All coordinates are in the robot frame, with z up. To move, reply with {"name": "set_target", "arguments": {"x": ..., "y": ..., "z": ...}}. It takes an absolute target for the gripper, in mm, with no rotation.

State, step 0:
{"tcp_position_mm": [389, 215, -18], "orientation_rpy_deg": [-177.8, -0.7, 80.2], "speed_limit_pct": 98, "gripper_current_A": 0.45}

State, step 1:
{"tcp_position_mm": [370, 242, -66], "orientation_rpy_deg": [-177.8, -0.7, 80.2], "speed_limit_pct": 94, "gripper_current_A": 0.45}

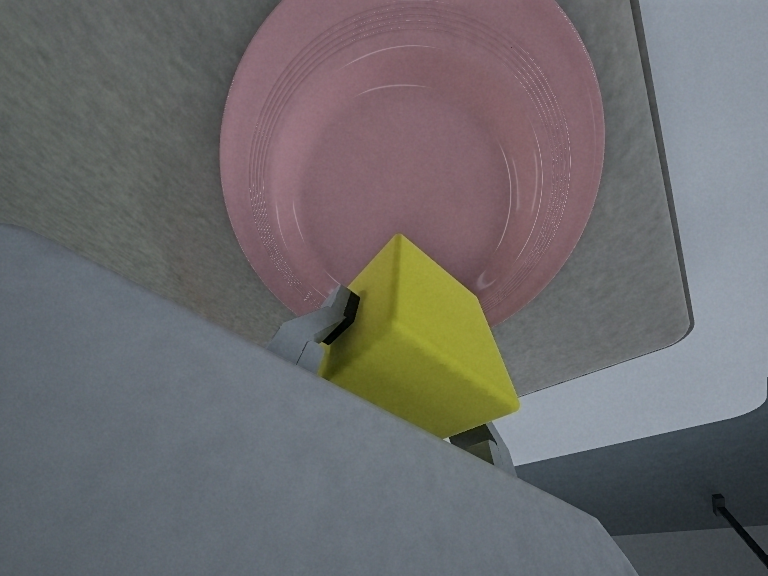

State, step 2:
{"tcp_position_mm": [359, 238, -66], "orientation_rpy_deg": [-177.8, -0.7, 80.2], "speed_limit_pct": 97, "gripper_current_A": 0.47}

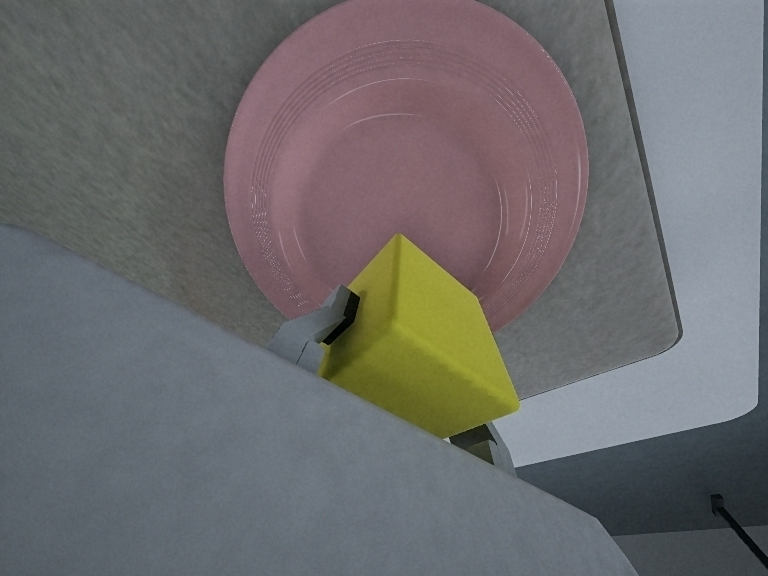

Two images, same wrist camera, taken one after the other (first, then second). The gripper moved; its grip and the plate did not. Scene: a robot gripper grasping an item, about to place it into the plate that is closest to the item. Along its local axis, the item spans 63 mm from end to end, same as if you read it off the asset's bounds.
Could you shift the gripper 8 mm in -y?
{"name": "set_target", "arguments": {"x": 359, "y": 230, "z": -66}}

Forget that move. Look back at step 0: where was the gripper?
[389, 215, -18]

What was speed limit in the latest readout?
97%
